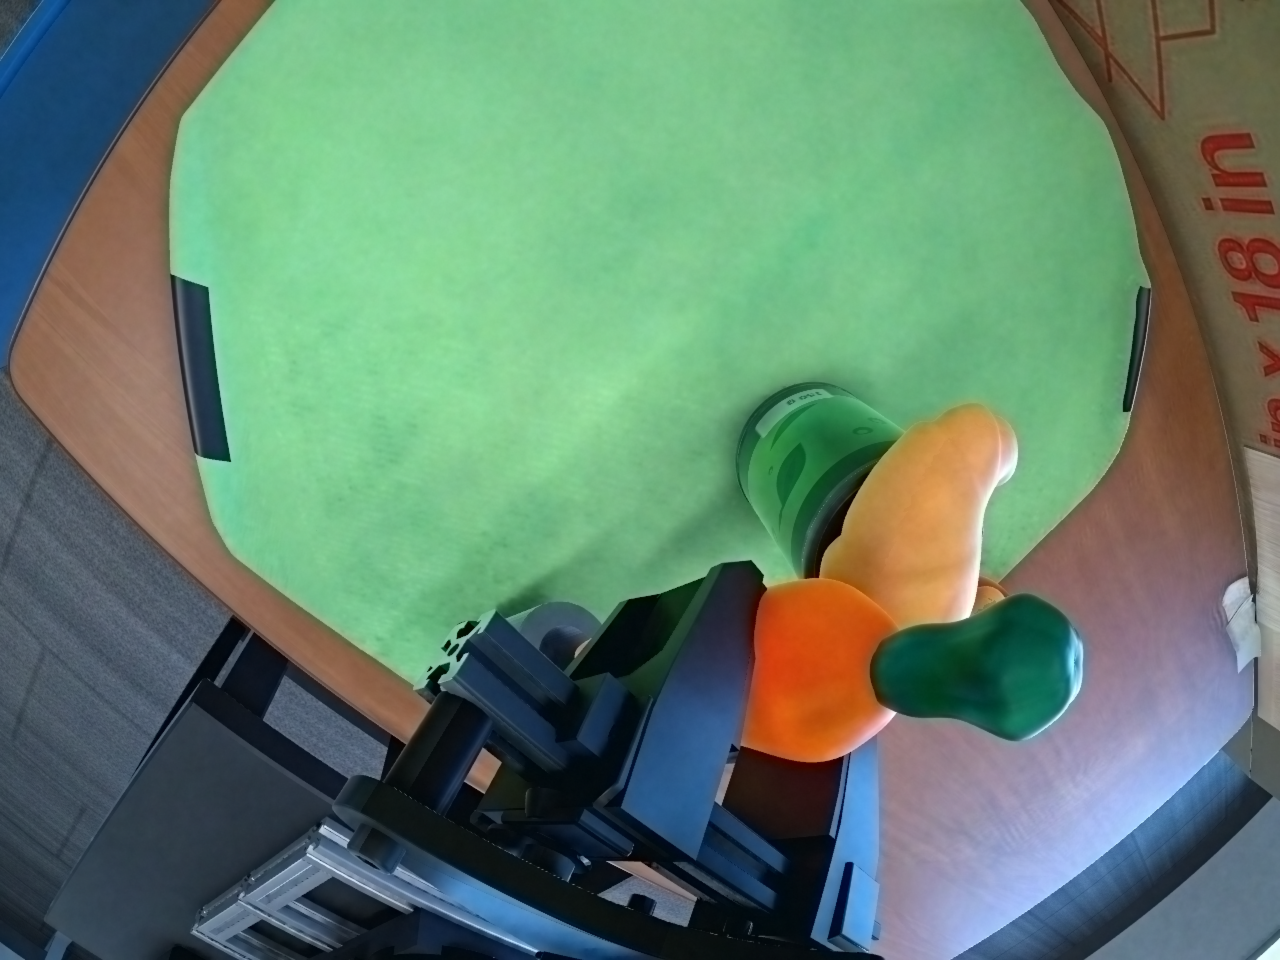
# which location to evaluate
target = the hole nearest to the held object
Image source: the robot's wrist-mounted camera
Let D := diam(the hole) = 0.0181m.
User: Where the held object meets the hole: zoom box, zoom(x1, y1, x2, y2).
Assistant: zoom(500, 600, 650, 750)
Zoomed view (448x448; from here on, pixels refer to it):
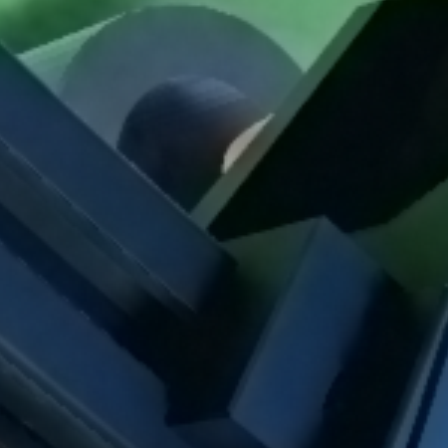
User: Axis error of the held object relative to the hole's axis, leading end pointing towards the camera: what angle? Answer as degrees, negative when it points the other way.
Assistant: -10
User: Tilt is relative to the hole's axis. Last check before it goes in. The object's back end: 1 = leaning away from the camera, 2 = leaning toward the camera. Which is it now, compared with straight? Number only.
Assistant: 2
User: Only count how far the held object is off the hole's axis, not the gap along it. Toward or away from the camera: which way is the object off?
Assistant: Away from the camera
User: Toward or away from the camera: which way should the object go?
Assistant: Toward the camera
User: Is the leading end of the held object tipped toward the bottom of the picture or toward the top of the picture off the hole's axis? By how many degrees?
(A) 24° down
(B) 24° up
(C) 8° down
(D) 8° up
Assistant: D
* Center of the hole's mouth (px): [204, 178]
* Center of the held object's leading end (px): [248, 168]
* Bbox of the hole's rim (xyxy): [115, 75, 289, 282]
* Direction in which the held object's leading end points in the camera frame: [-0.54, 0.21, 0.82]
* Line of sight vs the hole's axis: 36°
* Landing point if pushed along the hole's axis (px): [235, 172]
